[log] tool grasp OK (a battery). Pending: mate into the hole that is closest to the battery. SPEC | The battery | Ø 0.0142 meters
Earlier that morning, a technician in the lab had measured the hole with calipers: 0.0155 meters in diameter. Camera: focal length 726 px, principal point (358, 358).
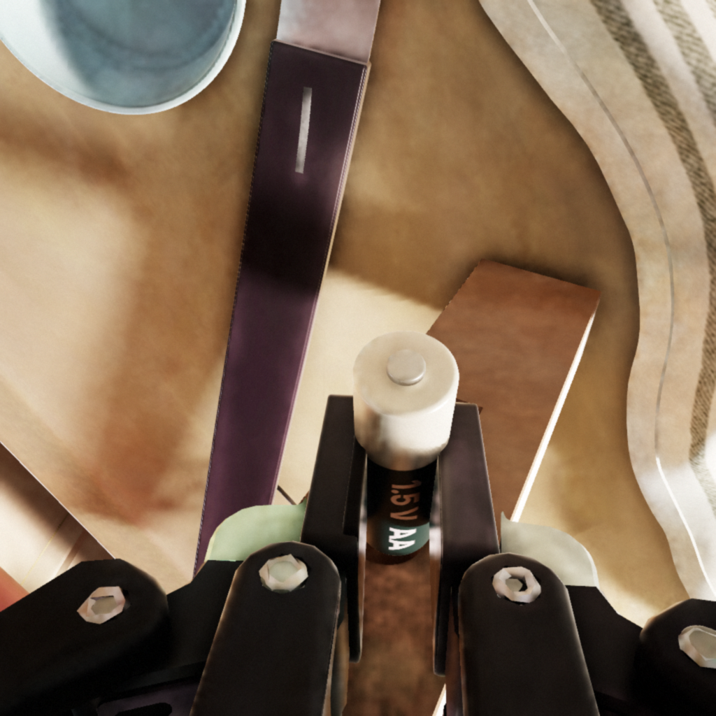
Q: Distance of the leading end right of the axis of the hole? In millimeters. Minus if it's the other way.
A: 1.8

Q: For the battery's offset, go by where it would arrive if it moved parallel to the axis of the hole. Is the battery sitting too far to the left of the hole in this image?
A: No

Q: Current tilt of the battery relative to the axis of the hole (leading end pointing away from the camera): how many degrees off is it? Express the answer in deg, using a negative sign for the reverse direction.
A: 19

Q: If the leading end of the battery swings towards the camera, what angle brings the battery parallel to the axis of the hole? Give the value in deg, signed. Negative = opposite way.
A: 19

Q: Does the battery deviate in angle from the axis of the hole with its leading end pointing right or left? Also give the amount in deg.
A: 2° right

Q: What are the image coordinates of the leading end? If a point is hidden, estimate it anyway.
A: (395, 521)

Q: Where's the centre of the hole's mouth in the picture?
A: (384, 531)

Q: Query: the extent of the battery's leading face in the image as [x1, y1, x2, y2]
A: [357, 487, 433, 558]

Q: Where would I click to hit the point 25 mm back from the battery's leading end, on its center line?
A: (400, 457)

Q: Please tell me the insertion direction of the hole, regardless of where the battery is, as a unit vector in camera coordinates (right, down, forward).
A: [-0.08, 0.81, 0.58]

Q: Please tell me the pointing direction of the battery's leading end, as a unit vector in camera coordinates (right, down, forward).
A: [0.02, 0.59, 0.81]

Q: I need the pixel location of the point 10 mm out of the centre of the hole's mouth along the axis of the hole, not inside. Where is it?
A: (390, 494)

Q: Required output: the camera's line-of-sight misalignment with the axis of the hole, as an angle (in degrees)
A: 42

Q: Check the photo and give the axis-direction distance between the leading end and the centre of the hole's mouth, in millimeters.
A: 3.1

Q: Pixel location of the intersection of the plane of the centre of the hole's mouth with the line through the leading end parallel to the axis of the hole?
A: (394, 532)
